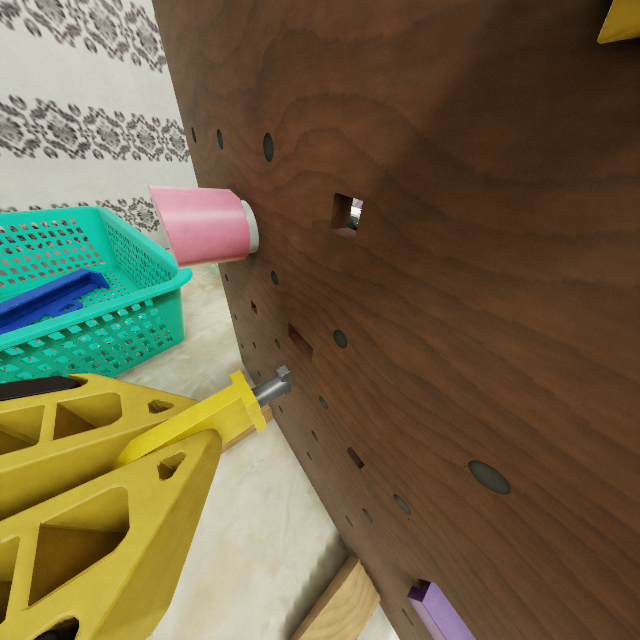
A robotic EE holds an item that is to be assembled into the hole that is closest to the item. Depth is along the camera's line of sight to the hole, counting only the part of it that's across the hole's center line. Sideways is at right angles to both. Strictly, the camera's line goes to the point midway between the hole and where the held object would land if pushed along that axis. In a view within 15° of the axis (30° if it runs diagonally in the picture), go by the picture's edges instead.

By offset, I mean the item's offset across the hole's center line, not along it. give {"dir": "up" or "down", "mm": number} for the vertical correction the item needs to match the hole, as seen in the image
{"dir": "up", "mm": 11}
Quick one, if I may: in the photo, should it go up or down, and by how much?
Up, 11 mm
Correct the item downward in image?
No
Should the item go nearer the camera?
Yes
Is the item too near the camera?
No
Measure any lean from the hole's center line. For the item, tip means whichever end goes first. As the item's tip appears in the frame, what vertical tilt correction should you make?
Tip tilted down
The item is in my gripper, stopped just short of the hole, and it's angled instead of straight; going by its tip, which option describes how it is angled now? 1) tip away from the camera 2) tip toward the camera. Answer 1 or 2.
2
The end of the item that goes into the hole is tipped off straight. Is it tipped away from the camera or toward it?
toward
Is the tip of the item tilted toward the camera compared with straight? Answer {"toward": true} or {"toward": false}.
{"toward": true}
